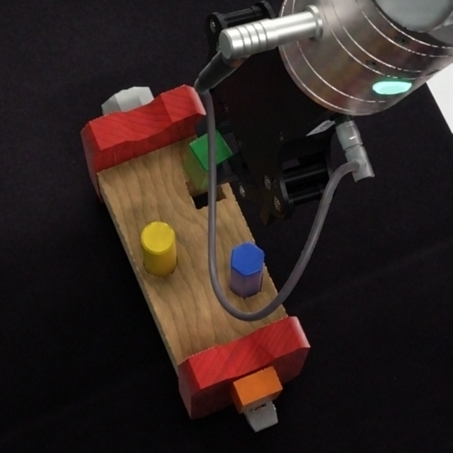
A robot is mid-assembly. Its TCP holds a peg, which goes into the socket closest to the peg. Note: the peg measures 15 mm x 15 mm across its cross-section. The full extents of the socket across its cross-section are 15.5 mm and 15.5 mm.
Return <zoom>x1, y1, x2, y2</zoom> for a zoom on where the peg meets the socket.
<zoom>150, 110, 260, 220</zoom>
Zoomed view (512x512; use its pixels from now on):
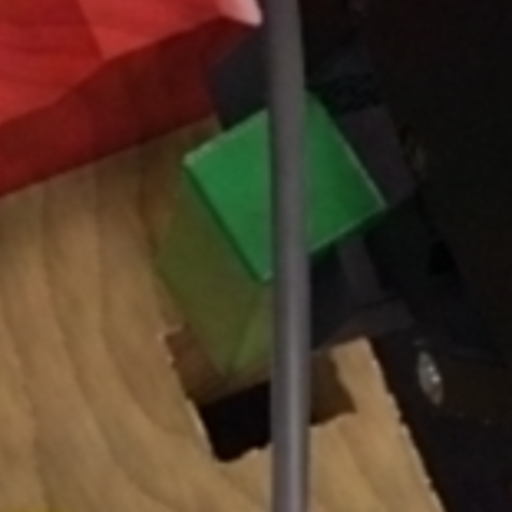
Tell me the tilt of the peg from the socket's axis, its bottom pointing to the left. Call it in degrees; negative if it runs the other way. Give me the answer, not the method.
4
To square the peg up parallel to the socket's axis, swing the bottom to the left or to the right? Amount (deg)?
right, 4°
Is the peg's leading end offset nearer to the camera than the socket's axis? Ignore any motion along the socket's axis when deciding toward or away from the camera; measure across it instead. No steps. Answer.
no
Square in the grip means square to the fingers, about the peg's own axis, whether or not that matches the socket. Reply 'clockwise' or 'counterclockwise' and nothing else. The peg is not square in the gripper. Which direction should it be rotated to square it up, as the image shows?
clockwise
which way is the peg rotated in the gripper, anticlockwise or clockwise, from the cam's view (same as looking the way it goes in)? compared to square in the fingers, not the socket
anticlockwise
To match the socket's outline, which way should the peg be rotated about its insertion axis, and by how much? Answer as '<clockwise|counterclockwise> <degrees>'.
clockwise 10
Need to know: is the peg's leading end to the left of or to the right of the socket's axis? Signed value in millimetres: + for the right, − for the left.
-1.3
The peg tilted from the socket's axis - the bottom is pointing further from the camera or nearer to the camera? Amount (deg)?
further, 8°
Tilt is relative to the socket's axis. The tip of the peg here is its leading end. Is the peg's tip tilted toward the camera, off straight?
No.
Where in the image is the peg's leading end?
(247, 288)
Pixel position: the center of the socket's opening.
(257, 372)
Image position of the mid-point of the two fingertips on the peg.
(336, 191)
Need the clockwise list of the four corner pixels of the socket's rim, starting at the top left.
(161, 335), (297, 282), (354, 410), (218, 464)
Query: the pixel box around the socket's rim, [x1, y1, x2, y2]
[161, 282, 354, 464]
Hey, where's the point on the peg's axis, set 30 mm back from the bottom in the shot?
(267, 233)
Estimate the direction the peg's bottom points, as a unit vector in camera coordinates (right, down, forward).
[-0.08, 0.15, 0.99]
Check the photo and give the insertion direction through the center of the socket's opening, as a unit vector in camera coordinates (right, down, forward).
[-0.02, 0.29, 0.96]
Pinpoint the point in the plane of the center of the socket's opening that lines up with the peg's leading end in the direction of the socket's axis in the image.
(247, 307)
